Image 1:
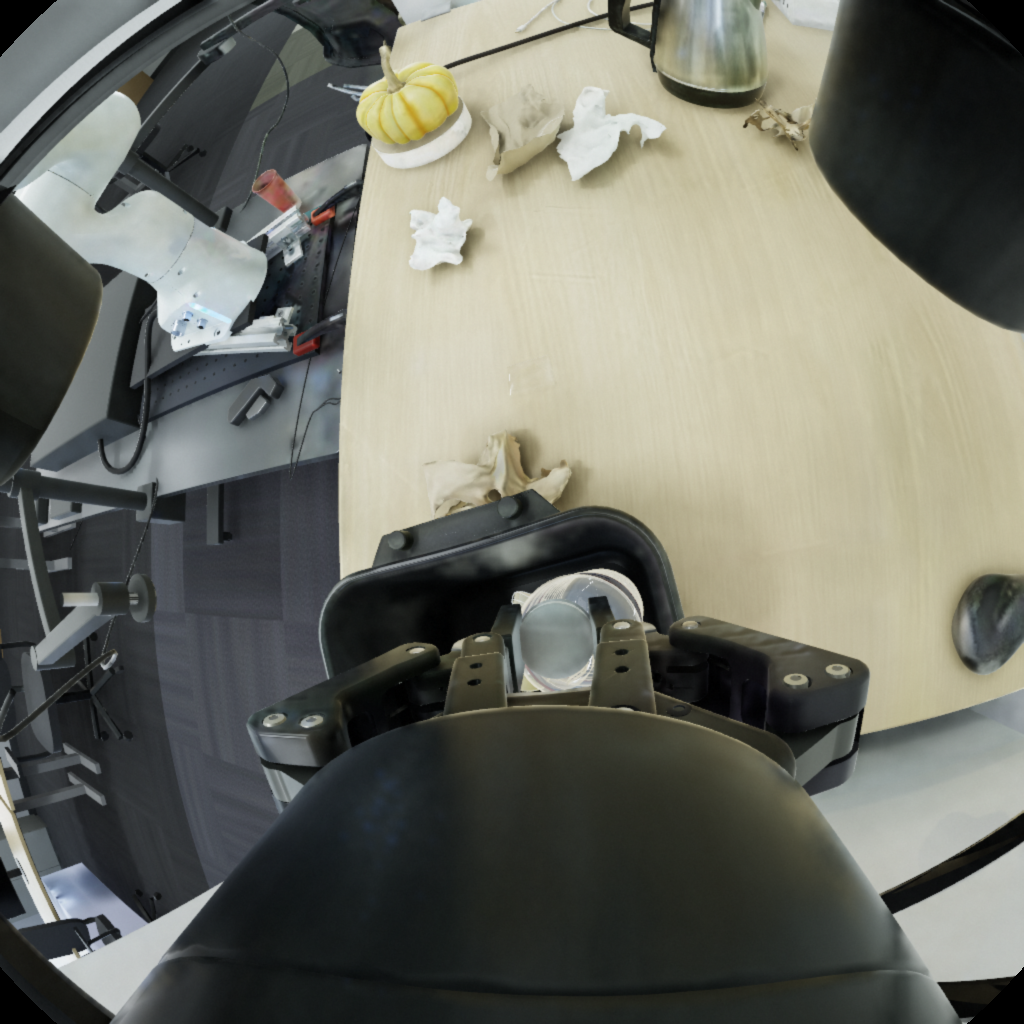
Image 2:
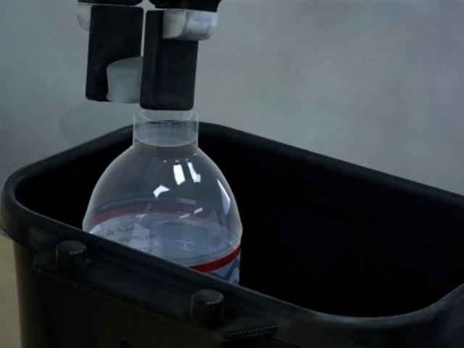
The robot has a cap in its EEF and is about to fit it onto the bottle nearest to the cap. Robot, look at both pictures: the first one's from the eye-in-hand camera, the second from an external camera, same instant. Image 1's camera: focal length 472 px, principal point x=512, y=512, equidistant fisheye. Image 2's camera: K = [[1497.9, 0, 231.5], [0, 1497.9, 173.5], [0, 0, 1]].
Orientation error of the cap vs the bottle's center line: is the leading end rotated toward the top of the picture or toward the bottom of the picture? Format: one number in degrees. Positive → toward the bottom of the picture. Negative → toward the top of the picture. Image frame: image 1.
3

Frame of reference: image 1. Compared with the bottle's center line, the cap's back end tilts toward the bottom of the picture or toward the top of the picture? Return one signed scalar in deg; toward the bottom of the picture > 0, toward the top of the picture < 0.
-3

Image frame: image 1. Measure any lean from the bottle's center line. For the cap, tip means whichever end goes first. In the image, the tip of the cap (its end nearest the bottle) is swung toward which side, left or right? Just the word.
left

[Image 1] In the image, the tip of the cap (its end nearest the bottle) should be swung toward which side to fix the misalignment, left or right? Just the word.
right

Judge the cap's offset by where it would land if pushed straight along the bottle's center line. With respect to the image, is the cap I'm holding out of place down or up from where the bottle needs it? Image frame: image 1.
up

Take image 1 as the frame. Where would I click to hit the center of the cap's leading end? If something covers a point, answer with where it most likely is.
x=556, y=637

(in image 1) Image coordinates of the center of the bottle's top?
x=560, y=659

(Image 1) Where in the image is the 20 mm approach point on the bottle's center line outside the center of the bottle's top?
x=550, y=670

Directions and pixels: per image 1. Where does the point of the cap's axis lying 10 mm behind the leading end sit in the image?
x=556, y=641

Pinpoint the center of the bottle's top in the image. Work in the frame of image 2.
x=166, y=113

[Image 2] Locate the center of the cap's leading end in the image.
x=145, y=94

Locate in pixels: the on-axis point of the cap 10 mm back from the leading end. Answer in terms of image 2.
x=142, y=68

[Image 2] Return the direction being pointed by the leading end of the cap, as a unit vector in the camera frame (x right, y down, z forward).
[0.09, 0.96, 0.28]

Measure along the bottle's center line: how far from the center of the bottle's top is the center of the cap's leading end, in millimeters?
10 mm

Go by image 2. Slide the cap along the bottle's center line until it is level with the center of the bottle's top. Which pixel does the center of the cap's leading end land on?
x=144, y=118

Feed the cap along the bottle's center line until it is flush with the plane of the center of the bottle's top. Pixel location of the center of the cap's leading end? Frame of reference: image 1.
x=561, y=633
